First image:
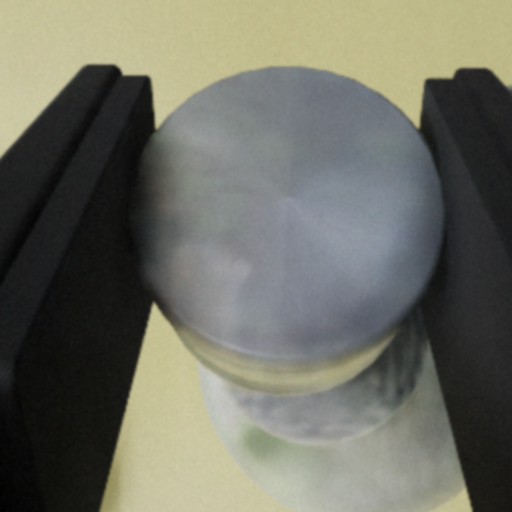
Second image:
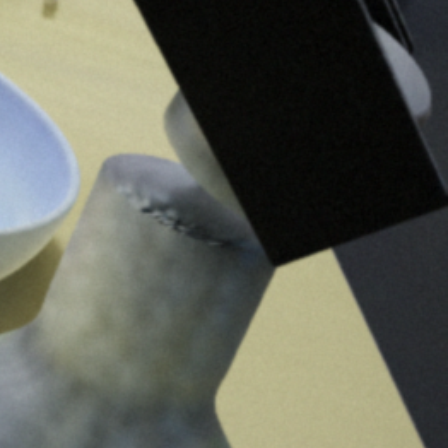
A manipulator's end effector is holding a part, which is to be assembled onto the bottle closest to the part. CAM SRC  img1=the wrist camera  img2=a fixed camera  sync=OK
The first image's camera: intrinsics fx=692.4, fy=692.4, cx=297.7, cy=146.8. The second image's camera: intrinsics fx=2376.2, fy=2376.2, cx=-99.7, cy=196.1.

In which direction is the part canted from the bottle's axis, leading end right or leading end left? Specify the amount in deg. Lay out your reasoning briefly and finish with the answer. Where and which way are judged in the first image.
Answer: Leading end at (286, 267)
20 mm back along its center line: (288, 206)
If it were straight, that would be at (248, 233)
The difference has a component of 39.2 px right
At about 10.82 px/mm, that's 39.2 / 10.82 = 3.6 mm
Its back end leans asin(3.6 / 20) = 10° that way, so its leading end points left
Answer: left, 10 degrees

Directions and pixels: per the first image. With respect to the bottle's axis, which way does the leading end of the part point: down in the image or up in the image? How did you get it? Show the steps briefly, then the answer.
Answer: Leading end at (286, 267)
20 mm back along its center line: (288, 206)
If it were straight, that would be at (248, 233)
The difference has a component of 26.9 px up in the image
At about 10.82 px/mm, that's 26.9 / 10.82 = 2.5 mm
Its back end leans asin(2.5 / 20) = 7° that way, so its leading end points down in the image
Answer: down

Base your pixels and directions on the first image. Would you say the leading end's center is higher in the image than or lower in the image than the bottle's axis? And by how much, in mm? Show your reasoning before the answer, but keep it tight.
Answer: Leading end at (286, 267), bottle at (315, 325)
Gap along the axis ≈ 5.9 mm
Pushed straight on, it lands at (294, 274)
Its miss has a component of 51.0 px up in the image
Scale that way ≈ 8.24 px/mm
Offset = 51.0 / 8.24 = 6.2 mm
Answer: higher, 6.2 mm

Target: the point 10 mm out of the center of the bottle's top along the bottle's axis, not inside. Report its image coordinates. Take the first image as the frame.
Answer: (303, 318)

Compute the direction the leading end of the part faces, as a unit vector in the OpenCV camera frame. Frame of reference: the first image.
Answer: [-0.02, 0.43, 0.90]

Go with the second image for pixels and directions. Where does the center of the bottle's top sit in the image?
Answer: (194, 203)

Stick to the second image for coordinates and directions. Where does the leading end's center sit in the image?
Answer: (252, 172)

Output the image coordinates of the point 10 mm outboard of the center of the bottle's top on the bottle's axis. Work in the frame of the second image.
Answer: (224, 138)

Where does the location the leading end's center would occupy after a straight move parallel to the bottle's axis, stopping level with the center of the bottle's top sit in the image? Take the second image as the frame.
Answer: (234, 209)
